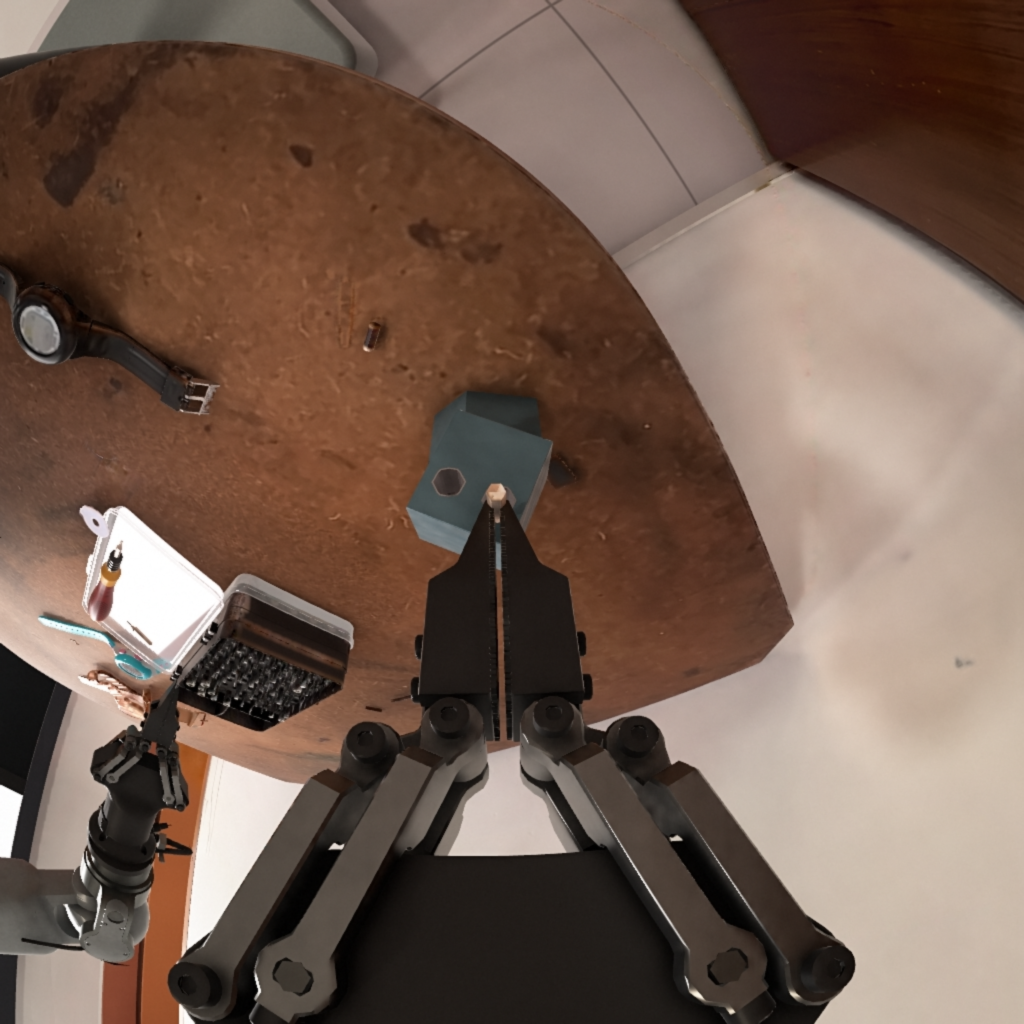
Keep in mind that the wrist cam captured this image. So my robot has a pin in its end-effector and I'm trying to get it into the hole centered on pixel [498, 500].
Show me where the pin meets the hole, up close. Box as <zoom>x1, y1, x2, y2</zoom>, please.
<zoom>420, 450, 590, 620</zoom>
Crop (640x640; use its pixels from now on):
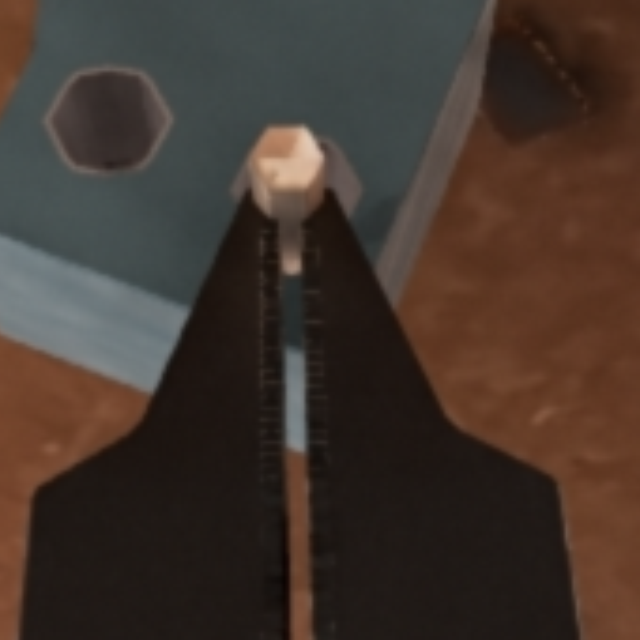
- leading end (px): [292, 259]
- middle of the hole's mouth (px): [296, 189]
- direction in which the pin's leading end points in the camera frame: [-0.02, 0.22, 0.97]
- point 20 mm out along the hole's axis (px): [293, 73]
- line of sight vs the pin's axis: 12 degrees
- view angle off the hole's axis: 24 degrees
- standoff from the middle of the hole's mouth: 0.46 cm
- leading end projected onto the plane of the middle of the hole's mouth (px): [293, 281]
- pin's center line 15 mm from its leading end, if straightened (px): [289, 177]
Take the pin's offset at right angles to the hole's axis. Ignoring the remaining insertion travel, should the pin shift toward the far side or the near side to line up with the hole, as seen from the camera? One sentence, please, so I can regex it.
It should shift toward the far side.
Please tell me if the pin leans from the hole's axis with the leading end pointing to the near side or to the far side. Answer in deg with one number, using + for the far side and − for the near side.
9
